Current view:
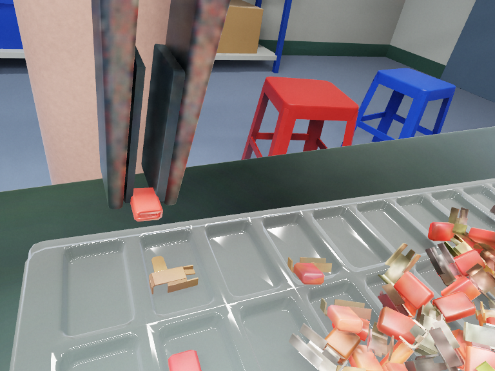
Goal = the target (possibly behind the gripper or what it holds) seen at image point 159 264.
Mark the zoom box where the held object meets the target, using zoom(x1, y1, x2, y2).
zoom(80, 150, 220, 290)
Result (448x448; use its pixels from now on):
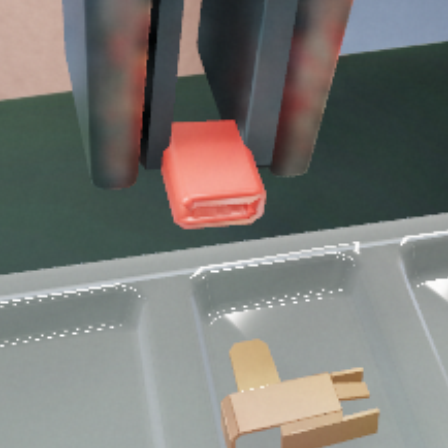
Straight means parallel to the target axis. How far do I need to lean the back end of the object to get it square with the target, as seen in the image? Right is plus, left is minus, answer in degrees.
-6°
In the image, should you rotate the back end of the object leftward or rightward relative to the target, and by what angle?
Leftward, 6°
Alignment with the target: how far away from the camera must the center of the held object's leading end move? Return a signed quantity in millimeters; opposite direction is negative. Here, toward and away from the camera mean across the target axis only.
+0.9
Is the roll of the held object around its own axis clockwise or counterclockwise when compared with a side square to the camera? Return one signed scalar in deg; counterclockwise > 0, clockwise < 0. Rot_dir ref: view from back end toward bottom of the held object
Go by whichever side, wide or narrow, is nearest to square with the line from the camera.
+15
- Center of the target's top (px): (254, 366)
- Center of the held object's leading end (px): (207, 189)
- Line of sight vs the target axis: 42°
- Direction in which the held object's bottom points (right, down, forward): [-0.25, 0.80, 0.54]
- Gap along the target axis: 26.1 mm
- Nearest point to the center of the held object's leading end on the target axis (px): (254, 181)
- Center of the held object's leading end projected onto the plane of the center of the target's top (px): (212, 375)
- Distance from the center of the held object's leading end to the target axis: 4.5 mm
